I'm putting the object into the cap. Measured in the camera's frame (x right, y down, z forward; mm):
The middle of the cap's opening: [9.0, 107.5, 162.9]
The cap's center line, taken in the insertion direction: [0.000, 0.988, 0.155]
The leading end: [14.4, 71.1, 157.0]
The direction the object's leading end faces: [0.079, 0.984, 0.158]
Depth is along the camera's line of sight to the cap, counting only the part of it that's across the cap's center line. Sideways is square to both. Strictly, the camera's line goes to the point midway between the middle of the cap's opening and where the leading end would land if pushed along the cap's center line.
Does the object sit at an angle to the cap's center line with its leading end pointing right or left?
right
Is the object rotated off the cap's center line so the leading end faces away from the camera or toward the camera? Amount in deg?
away, 1 degree
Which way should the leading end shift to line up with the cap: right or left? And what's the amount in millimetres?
left, 5.3 mm
